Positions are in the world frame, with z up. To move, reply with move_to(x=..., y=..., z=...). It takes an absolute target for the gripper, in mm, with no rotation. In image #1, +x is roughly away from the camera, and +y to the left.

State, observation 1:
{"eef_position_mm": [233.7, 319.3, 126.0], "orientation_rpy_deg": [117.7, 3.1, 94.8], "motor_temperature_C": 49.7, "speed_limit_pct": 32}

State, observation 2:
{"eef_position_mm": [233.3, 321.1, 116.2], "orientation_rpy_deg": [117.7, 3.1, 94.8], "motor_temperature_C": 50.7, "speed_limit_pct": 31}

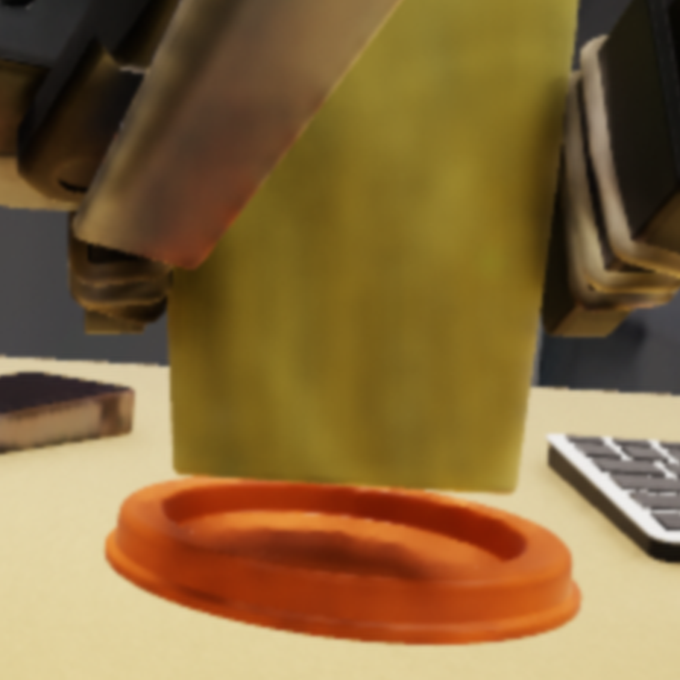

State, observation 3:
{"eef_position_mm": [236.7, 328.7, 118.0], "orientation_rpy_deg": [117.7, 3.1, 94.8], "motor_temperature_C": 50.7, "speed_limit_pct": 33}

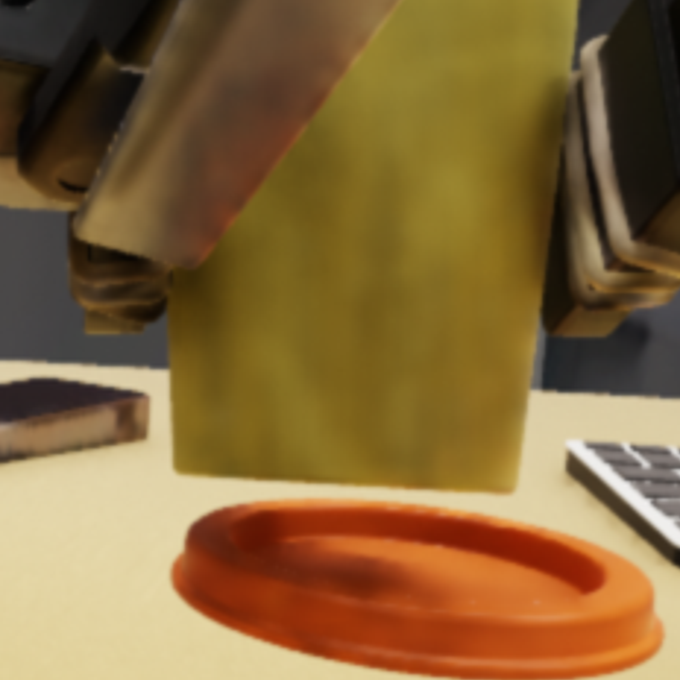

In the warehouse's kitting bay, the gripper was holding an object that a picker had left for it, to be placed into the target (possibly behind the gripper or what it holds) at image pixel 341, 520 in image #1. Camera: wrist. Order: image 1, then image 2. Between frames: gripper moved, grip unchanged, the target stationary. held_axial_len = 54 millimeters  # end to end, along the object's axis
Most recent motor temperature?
50.7 C

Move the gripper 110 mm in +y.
move_to(x=236.7, y=438.7, z=118.0)

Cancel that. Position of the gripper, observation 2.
[233.3, 321.1, 116.2]
